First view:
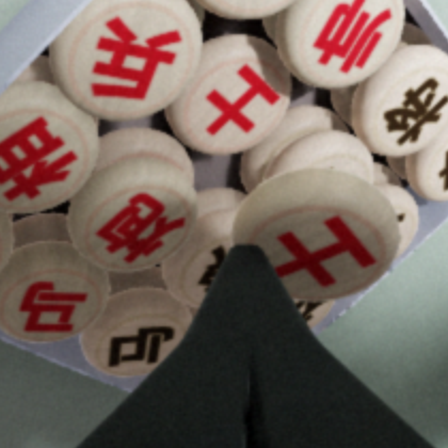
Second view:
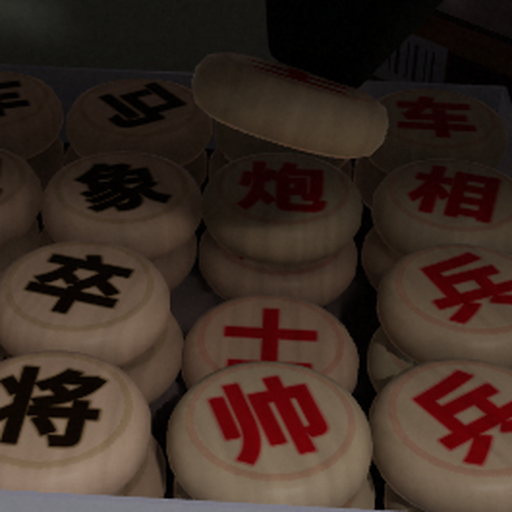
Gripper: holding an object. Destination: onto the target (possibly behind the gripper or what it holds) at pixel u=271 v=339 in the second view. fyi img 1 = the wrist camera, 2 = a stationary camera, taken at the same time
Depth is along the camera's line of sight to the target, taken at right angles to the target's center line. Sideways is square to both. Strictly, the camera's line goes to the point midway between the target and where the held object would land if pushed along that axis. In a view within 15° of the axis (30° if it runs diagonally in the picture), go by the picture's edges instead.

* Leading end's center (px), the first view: [315, 220]
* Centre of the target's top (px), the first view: [236, 106]
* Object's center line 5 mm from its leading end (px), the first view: [315, 242]
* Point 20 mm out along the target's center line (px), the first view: [277, 164]
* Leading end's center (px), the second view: [281, 133]
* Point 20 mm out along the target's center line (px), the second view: [277, 229]
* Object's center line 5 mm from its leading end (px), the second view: [291, 97]
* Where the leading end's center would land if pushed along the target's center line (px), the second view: [269, 338]
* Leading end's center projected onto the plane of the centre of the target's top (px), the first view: [235, 107]
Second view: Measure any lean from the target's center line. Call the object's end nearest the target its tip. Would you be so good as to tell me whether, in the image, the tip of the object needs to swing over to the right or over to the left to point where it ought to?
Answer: It needs to swing 14° over to the right.
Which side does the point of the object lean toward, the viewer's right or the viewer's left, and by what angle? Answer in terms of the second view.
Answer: The viewer's left, 14°
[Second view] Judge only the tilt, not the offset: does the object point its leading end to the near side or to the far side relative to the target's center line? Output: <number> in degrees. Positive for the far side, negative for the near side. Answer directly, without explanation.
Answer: -22
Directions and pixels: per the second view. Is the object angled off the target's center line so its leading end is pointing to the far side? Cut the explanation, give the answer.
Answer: No
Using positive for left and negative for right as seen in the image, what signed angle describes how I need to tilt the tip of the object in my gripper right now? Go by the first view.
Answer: 24°
